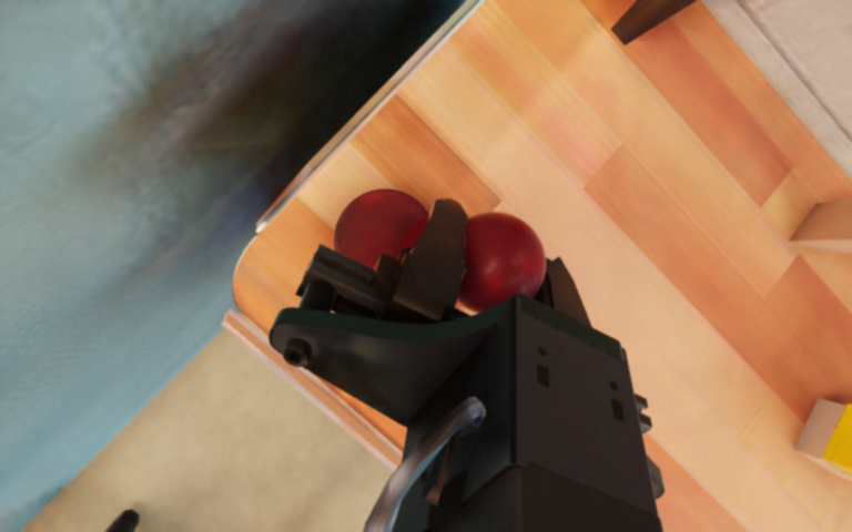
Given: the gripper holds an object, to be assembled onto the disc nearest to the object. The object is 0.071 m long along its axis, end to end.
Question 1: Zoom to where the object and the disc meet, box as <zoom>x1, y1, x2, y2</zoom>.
<zoom>270, 100, 600, 430</zoom>
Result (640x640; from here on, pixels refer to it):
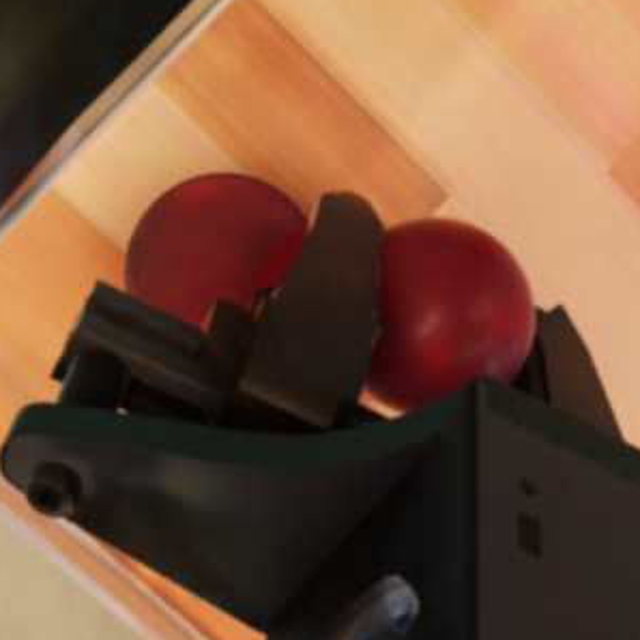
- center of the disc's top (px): [227, 273]
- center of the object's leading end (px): [340, 314]
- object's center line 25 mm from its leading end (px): [376, 316]
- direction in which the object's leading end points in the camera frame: [-0.23, -0.02, 0.97]
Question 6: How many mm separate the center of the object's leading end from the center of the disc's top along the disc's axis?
Unclear from nearly end-on: about 0 to 14 mm. A side view would help.
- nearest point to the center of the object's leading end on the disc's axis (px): [228, 273]
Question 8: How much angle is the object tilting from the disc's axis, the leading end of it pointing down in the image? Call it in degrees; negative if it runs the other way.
0
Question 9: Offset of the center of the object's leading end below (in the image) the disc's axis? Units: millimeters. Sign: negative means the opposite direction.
8.3
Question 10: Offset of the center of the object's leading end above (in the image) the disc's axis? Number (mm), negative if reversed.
-8.3
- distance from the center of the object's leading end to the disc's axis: 24.3 mm
